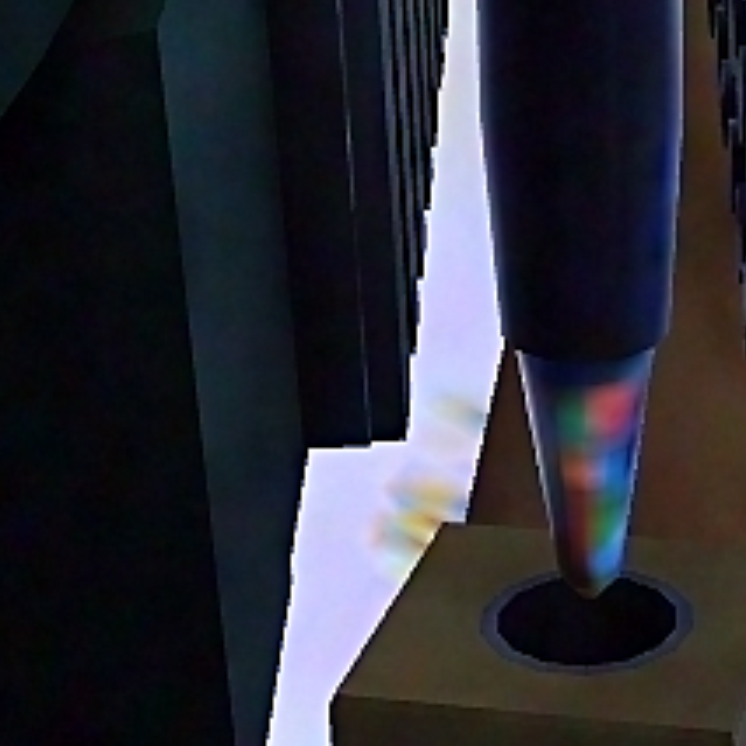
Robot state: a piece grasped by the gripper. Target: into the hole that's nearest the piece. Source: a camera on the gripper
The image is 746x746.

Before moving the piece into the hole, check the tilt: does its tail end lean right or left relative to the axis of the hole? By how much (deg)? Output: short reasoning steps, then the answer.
Leading end at [589, 594]
30 mm back along its center line: [581, 145]
If it were straight, that would be at [578, 133]
The difference has a component of 2.8 px right
At about 16.66 px/mm, that's 2.8 / 16.66 = 0.2 mm
Its tail end leans asin(0.2 / 30) = 0° that way
Answer: 0°
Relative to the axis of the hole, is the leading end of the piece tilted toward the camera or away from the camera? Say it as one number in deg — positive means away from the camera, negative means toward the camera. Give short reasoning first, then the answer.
If it were straight, the piece would be seen about 62° from end-on
It's seen about 58° from end-on
Its tail end leans 62 - 58 = 4° toward the camera, so its leading end points away from the camera
Answer: 4
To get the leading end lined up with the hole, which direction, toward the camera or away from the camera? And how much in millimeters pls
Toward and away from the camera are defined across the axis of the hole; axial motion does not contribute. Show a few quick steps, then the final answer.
Leading end at [589, 594], hole at [586, 618]
Gap along the axis ≈ 2.5 mm
Pushed straight in, it lands at [590, 632]
Its miss has a component of 13.6 px toward the camera
Scale that way ≈ 7.91 px/mm
Offset = 13.6 / 7.91 = 1.7 mm
Answer: Away, 1.7 mm
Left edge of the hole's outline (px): [495, 622]
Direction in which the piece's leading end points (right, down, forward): [0.01, 0.97, 0.24]
